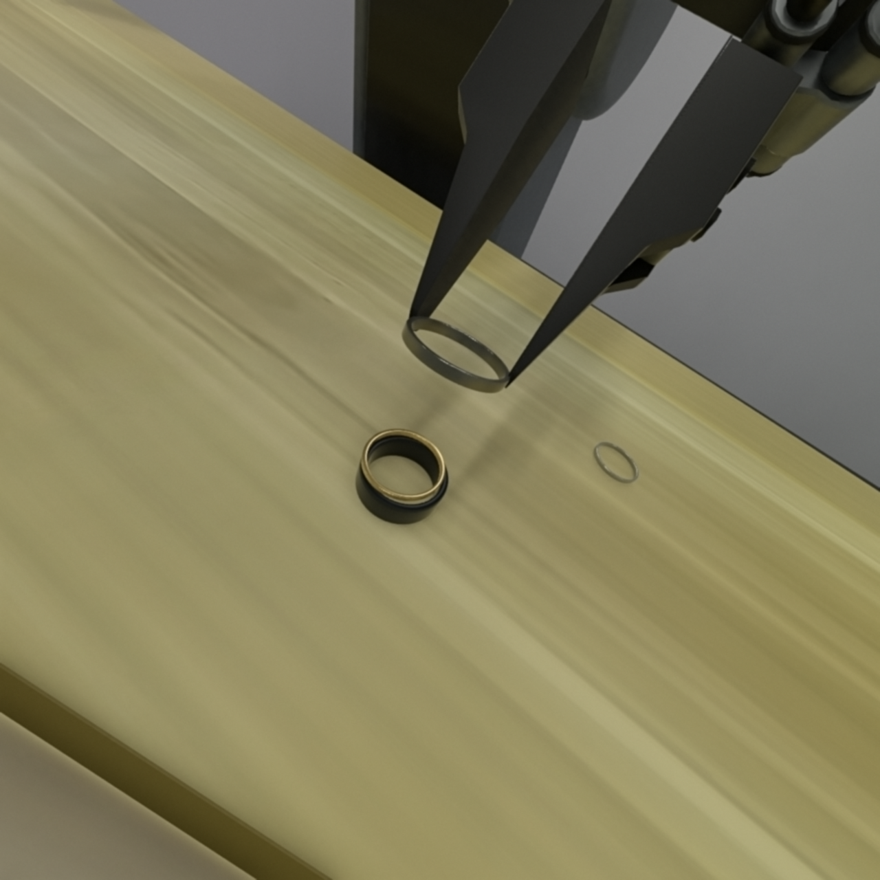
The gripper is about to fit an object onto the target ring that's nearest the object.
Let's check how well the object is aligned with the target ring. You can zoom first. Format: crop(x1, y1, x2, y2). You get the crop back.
crop(300, 280, 550, 530)
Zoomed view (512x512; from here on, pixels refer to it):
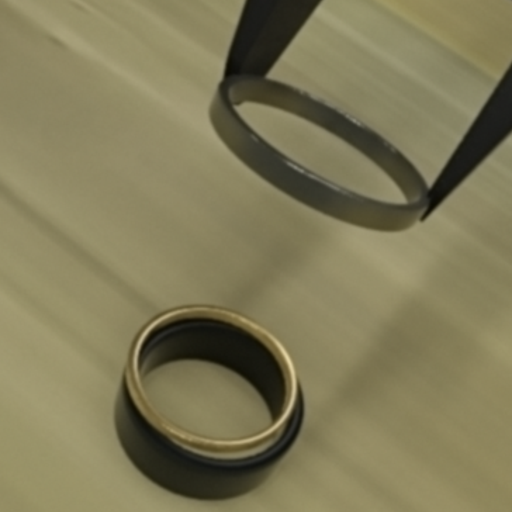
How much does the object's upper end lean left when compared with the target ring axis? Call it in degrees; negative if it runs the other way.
-4
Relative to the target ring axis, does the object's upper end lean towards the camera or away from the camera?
Away
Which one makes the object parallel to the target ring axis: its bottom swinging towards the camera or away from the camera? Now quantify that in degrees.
Away, 13°
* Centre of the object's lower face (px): (316, 161)
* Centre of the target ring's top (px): (216, 369)
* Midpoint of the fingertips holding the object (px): (320, 159)
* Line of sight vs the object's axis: 71°
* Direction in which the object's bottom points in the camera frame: [-0.45, 0.72, 0.53]
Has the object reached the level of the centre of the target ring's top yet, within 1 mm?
No
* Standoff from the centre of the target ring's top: 32.0 mm
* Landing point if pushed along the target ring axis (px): (219, 369)
